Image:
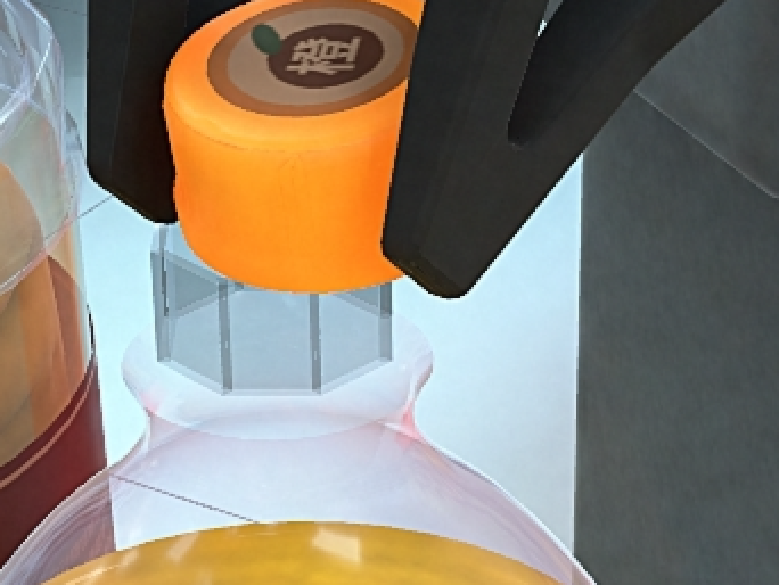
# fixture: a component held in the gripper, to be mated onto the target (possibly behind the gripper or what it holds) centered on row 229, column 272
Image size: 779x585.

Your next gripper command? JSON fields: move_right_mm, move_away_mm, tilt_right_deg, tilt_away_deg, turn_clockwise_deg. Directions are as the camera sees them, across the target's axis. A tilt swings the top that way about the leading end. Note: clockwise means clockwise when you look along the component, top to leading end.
{"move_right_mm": -6.6, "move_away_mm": 8.1, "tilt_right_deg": 6, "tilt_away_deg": 8, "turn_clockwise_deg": 0}

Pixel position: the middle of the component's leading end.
(337, 197)

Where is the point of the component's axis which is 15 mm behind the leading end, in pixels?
(316, 68)

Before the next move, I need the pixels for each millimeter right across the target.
9.8

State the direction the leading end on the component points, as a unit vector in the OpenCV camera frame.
[0.10, 0.74, 0.67]

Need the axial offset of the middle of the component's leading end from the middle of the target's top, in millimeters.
7 mm

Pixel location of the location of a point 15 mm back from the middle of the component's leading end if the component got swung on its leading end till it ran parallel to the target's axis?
(333, 56)

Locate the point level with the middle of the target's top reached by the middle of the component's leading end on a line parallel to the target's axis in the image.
(338, 263)

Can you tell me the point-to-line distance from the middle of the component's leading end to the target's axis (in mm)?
10 mm
